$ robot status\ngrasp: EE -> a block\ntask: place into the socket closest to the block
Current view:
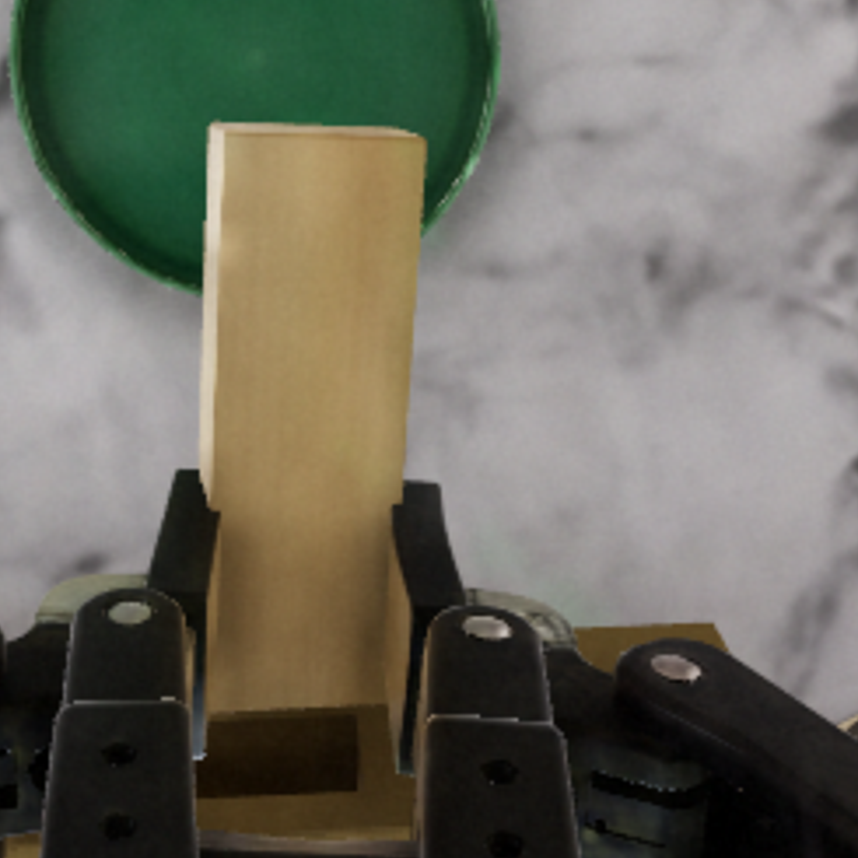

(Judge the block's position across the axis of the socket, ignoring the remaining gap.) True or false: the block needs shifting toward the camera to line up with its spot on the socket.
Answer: True

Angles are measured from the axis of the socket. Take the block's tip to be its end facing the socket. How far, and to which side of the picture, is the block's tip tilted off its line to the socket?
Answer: 5° to the left

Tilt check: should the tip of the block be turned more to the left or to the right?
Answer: right

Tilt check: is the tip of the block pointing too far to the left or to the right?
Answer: left

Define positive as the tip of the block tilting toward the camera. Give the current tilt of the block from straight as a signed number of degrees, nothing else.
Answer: 9

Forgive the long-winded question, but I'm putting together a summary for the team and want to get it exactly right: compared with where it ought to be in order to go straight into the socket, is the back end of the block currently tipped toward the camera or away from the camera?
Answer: Away

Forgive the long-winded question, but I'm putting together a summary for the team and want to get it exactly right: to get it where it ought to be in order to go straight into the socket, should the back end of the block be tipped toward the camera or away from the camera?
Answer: Toward

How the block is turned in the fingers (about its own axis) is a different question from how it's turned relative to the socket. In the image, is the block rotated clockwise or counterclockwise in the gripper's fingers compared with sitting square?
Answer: counterclockwise

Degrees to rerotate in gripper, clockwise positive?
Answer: +11°

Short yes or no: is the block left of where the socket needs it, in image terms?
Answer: No

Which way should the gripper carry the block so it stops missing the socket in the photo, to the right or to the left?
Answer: It should carry it to the left.

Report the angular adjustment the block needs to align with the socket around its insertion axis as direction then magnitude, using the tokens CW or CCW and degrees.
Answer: CW 9
